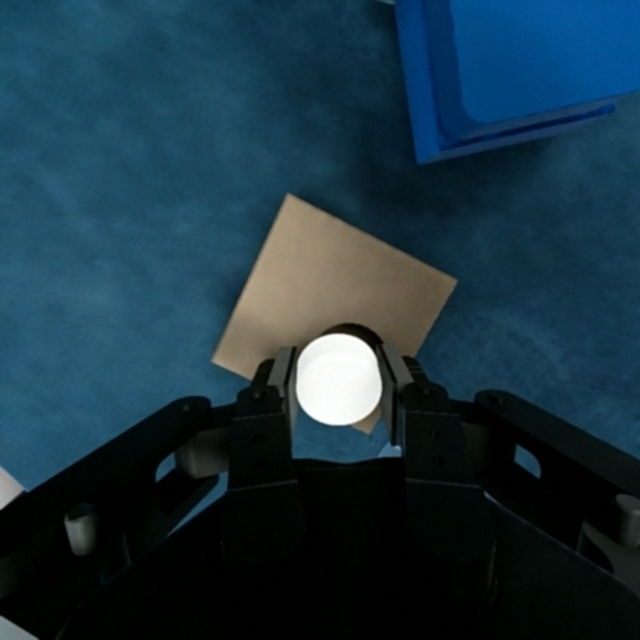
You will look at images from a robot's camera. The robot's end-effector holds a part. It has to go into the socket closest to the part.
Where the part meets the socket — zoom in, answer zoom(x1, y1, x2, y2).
zoom(260, 280, 420, 440)
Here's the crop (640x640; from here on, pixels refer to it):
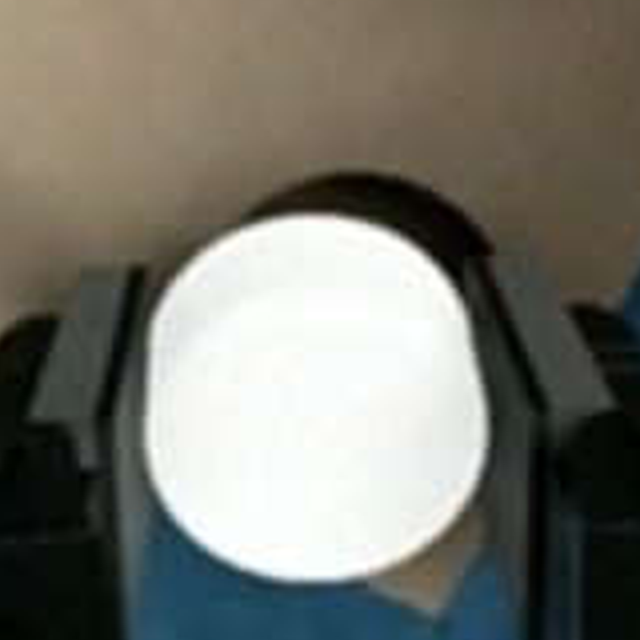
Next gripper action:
Swing the part's back end 10 deg nearer to the camera, pivoting on its leading end. Shift the part 4.8 mm to the right. Then push it straight in.
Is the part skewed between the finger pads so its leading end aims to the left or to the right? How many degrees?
Left, 1 deg
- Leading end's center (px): x=309, y=362
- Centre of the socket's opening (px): x=352, y=327
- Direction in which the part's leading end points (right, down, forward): [0.00, -0.39, 0.92]
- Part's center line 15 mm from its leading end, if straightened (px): x=315, y=421
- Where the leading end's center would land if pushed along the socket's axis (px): x=306, y=331
